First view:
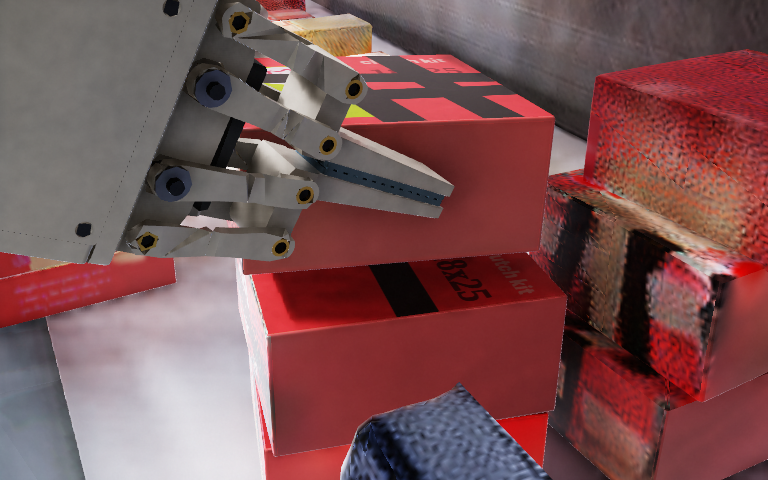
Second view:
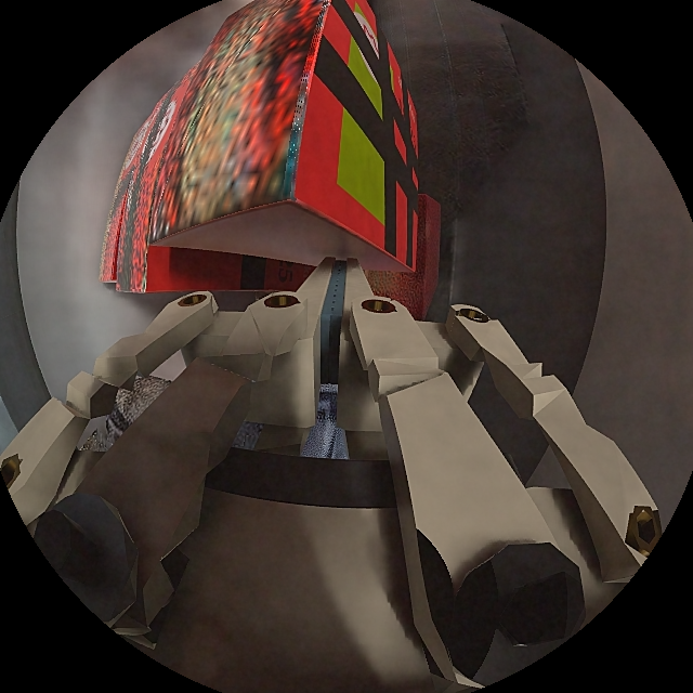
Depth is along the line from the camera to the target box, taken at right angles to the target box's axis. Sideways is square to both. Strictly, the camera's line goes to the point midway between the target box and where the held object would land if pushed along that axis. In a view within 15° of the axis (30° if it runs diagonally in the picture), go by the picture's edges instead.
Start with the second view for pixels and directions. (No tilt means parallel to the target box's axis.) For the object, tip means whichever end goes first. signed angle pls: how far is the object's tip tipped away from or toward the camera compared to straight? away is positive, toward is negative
-3°

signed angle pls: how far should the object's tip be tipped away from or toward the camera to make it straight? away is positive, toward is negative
+3°

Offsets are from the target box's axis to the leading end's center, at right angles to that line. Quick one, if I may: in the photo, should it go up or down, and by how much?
Down, 16.5 mm
